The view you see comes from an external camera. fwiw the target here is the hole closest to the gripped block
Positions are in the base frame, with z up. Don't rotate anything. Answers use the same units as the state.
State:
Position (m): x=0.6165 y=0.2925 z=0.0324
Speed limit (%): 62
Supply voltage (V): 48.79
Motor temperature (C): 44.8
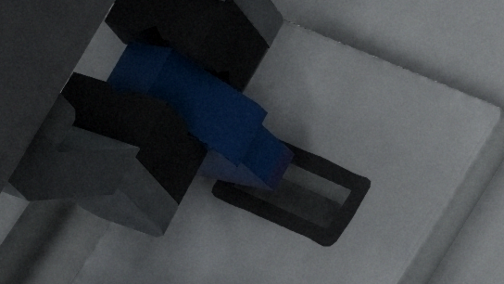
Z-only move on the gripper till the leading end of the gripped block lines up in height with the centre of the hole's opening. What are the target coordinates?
x=0.6165 y=0.2925 z=0.0286
